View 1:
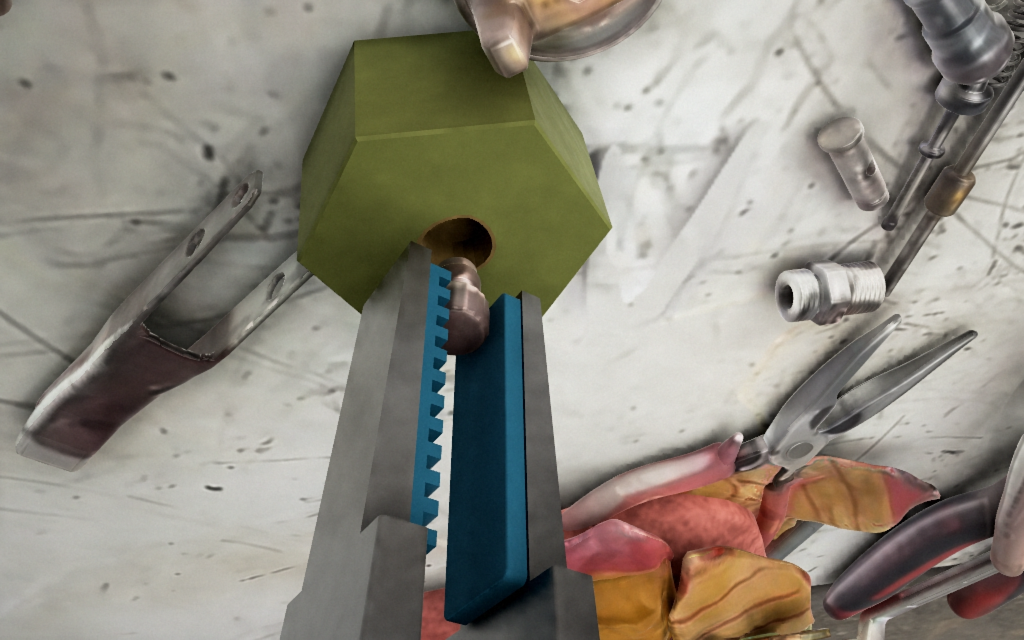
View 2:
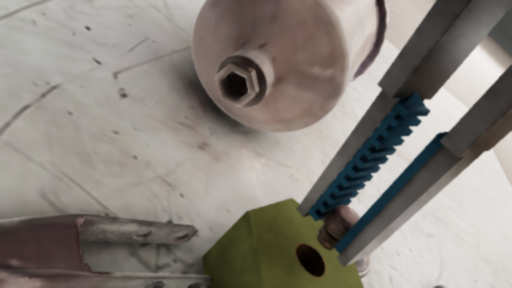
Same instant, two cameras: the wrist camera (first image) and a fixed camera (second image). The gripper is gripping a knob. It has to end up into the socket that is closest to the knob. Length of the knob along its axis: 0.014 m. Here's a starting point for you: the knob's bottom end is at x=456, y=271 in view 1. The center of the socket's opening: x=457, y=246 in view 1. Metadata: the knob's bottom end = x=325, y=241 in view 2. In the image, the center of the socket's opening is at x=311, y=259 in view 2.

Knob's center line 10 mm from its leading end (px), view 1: x=454, y=315
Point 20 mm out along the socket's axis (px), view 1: x=468, y=330
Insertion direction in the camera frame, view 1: [-0.13, -0.73, 0.67]
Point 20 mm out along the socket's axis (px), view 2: x=350, y=226
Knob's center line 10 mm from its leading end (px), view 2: x=342, y=223
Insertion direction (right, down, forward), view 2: [-0.58, 0.65, 0.49]
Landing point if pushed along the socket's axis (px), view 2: x=310, y=254
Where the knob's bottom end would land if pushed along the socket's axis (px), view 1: x=452, y=238
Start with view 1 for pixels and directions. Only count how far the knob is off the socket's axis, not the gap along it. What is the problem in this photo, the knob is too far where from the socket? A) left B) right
A
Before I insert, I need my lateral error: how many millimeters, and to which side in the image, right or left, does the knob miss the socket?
1 mm, left
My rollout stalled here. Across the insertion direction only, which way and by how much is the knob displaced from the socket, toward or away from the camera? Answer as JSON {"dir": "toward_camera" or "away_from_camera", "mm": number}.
{"dir": "toward_camera", "mm": 2}
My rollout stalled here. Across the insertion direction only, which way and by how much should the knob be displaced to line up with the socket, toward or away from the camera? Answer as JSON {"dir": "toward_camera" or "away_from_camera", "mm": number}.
{"dir": "away_from_camera", "mm": 2}
